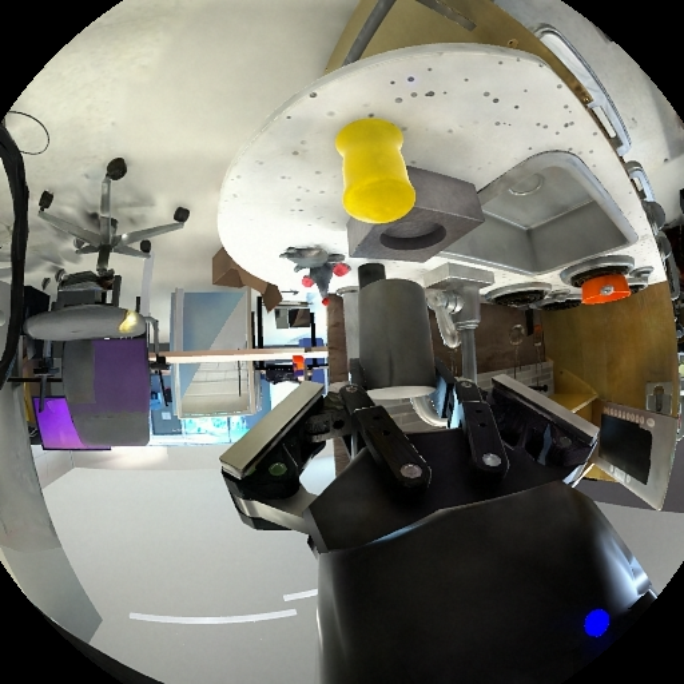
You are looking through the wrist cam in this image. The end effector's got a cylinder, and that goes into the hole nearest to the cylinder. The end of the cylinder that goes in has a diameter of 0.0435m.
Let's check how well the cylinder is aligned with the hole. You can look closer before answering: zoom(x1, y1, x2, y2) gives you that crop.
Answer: zoom(260, 160, 550, 450)
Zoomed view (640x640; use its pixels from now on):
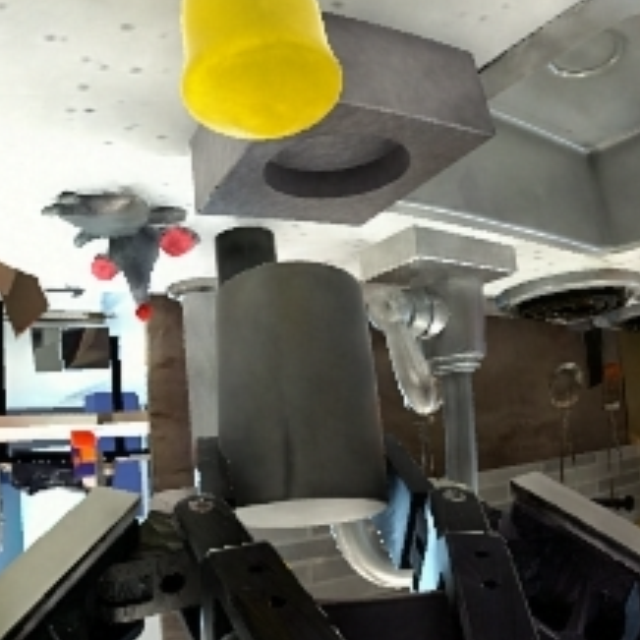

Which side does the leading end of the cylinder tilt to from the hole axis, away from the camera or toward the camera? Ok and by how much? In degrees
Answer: away, 15.3 degrees

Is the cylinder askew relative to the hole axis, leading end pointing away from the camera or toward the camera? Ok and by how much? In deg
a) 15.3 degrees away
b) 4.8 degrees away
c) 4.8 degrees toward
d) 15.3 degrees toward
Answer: a

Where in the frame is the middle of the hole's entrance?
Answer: x=337, y=169

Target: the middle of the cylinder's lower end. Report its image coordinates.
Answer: x=288, y=300

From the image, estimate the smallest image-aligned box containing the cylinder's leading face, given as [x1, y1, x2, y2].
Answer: [213, 259, 363, 333]

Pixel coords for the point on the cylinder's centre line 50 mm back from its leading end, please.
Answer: x=302, y=470

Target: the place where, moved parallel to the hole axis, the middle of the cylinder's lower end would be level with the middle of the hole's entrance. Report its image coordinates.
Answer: x=274, y=175

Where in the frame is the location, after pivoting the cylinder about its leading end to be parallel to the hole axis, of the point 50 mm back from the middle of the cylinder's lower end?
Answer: x=302, y=475
